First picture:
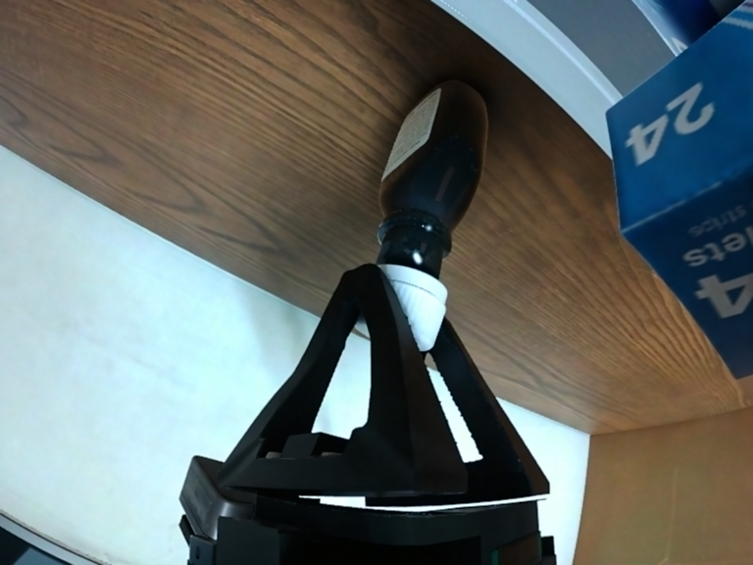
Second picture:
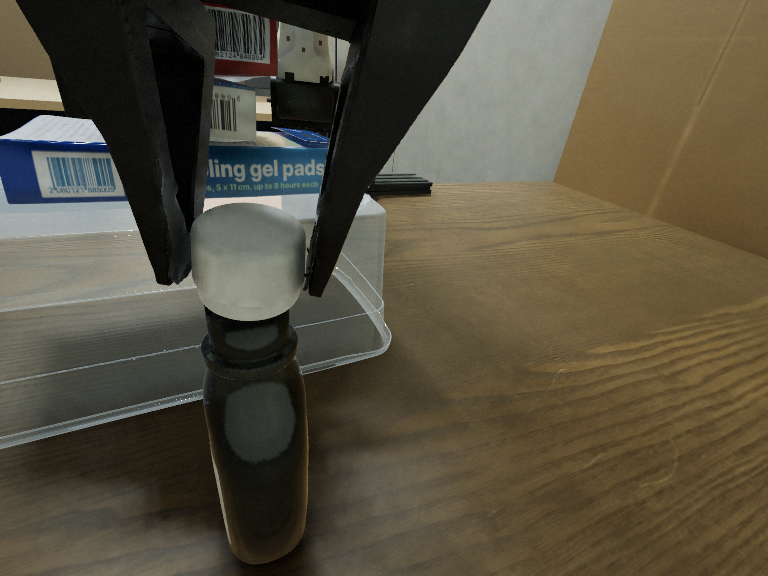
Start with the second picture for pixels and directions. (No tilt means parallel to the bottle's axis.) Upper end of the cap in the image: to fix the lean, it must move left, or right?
left
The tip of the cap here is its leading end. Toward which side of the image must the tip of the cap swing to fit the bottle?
Right
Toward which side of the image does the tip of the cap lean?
Left
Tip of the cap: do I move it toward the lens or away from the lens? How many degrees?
Toward the lens, 10.1°
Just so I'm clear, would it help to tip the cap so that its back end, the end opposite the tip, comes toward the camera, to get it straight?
No
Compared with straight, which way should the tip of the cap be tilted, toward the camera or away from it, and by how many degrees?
Toward the camera, 10.1°
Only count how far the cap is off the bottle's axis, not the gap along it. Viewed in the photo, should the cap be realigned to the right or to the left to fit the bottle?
Left
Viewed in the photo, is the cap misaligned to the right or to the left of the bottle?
Right
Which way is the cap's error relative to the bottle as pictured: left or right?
Right
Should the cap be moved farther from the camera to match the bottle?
No
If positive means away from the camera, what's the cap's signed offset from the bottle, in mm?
+1.2 mm
